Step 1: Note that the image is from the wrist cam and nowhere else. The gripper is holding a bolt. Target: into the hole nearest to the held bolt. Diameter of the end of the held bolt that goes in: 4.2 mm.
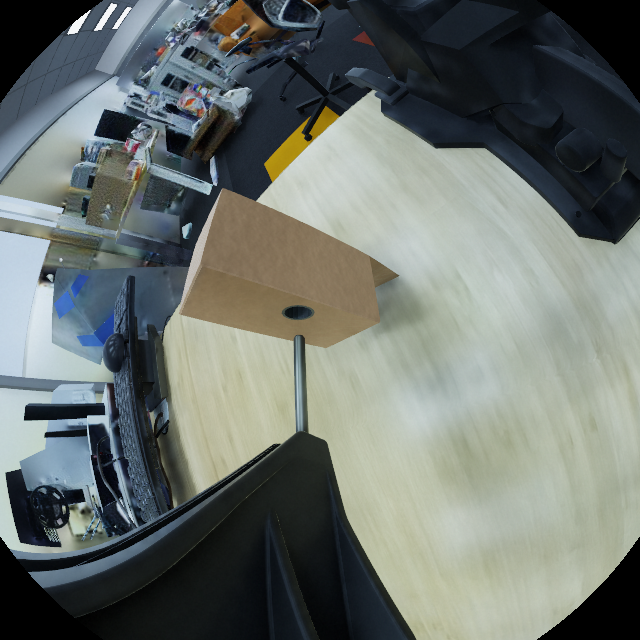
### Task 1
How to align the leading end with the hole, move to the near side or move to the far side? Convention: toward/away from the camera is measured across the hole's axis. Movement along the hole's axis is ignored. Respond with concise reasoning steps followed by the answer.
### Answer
Leading end at [299, 336], hole at [298, 313]
Gap along the axis ≈ 8.0 mm
Pushed straight in, it lands at [298, 316]
Its miss has a component of 3.8 px to the far side
Scale that way ≈ 1.19 px/mm
Offset = 3.8 / 1.19 = 3.2 mm
Final answer: Near side

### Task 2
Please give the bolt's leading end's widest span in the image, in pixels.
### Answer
12 px

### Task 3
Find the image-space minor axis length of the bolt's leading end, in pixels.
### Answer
4 px

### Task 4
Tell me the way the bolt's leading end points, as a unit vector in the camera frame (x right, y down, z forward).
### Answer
[-0.05, -0.90, 0.44]

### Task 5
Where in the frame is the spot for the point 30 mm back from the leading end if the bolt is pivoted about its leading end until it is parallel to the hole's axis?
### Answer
[300, 418]
